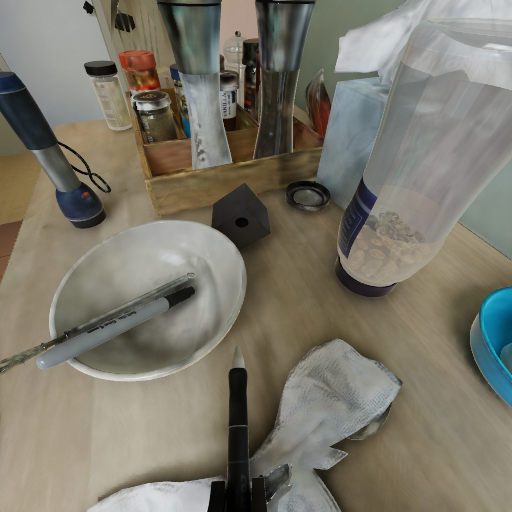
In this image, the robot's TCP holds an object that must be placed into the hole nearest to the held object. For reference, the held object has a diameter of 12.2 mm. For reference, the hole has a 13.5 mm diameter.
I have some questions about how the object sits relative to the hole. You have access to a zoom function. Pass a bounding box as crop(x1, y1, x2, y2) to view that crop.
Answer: crop(60, 150, 350, 440)
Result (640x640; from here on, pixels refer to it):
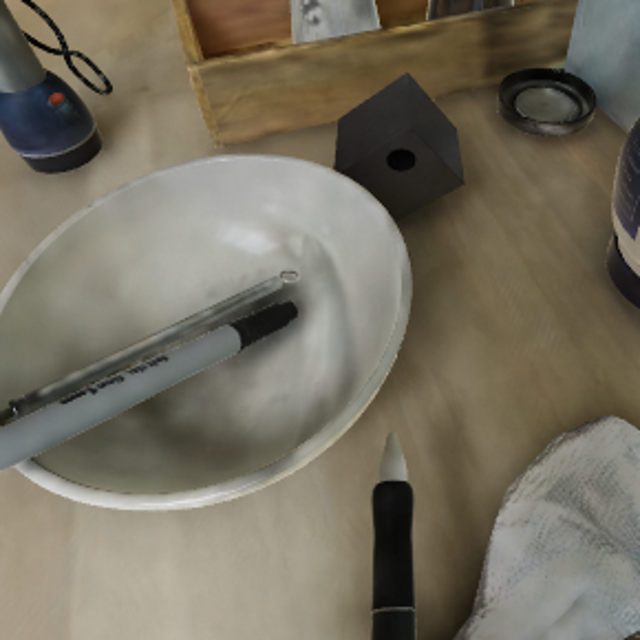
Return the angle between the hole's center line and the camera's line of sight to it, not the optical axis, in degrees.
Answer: 41°
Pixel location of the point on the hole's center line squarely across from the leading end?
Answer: [410, 430]
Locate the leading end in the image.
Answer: [392, 434]
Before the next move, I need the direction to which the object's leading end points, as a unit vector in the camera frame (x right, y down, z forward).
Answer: [-0.05, -0.75, 0.66]
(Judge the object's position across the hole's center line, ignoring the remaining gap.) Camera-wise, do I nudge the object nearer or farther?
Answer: nearer
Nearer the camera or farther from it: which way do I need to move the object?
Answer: Nearer the camera.
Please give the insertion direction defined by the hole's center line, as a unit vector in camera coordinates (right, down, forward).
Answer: [-0.06, -0.75, 0.66]
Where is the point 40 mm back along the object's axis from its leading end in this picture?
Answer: [393, 587]
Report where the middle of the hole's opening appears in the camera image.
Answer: [401, 160]
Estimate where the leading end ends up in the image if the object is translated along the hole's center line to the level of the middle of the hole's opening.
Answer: [389, 164]
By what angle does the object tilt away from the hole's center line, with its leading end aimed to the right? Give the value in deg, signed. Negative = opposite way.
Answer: 0
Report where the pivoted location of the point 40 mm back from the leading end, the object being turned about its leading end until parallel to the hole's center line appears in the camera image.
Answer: [394, 586]
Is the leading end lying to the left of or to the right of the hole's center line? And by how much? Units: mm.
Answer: left, 5.7 mm
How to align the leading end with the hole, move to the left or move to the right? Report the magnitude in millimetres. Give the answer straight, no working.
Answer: right, 5.7 mm
